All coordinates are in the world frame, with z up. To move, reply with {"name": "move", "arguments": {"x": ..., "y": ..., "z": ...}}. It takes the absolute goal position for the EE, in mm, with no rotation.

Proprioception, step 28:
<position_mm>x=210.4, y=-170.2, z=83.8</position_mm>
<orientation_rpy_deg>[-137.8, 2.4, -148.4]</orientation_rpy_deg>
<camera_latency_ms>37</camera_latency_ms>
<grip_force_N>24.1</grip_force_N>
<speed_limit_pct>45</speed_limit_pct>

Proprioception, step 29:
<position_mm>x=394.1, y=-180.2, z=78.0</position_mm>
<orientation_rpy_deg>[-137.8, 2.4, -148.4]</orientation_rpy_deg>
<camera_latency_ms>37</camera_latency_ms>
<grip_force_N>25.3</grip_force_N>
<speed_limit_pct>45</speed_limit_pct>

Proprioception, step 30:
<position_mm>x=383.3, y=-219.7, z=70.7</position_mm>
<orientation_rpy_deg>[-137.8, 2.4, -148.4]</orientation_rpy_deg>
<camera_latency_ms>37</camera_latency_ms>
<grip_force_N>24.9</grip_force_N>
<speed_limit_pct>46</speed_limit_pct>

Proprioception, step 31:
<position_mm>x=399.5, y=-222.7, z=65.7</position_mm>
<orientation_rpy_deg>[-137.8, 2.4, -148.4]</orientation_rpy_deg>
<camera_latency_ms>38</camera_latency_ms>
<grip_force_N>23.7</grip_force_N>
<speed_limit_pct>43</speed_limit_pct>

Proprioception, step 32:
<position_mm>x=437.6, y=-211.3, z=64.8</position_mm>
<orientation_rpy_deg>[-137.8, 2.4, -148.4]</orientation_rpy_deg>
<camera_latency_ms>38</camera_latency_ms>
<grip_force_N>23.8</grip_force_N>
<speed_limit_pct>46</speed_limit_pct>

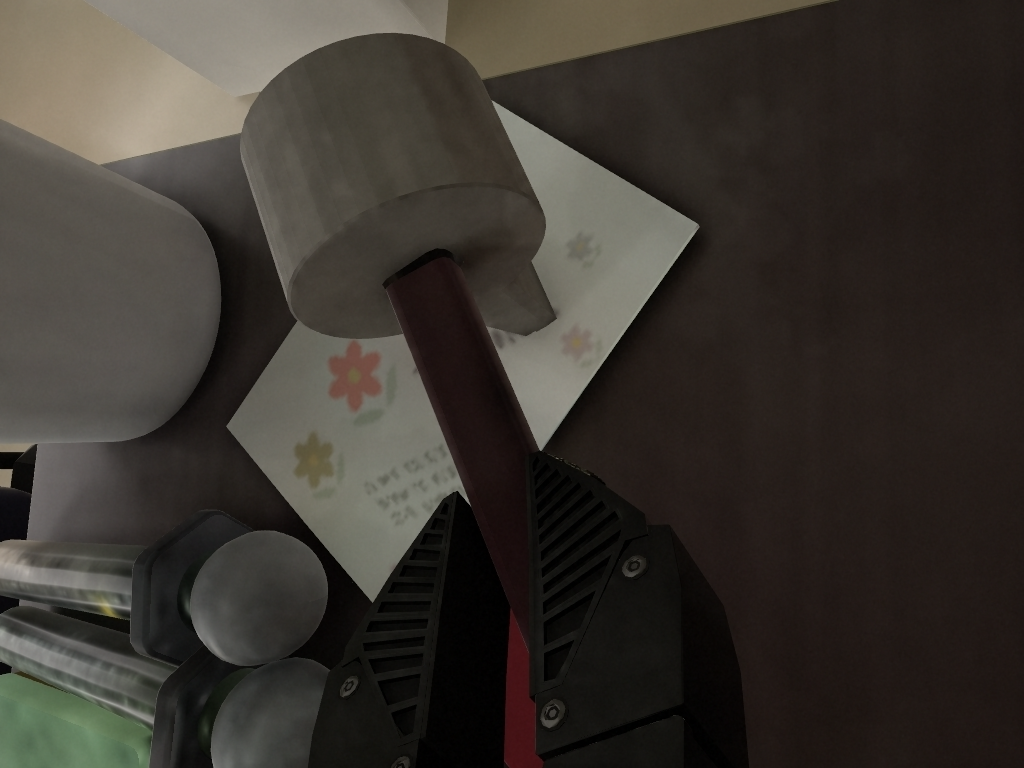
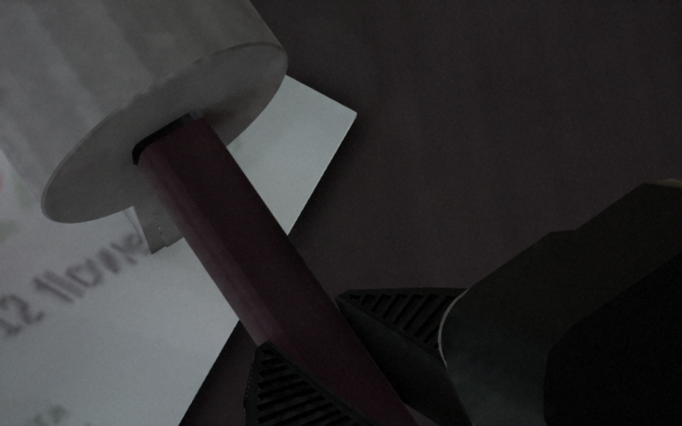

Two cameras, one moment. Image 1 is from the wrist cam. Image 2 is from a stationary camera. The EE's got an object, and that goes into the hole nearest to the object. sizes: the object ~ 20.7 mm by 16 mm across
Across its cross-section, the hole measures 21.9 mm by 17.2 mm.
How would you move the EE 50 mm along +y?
{"name": "move", "arguments": {"x": 437.6, "y": -161.3, "z": 64.8}}
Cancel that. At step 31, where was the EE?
x=399.5, y=-222.7, z=65.7
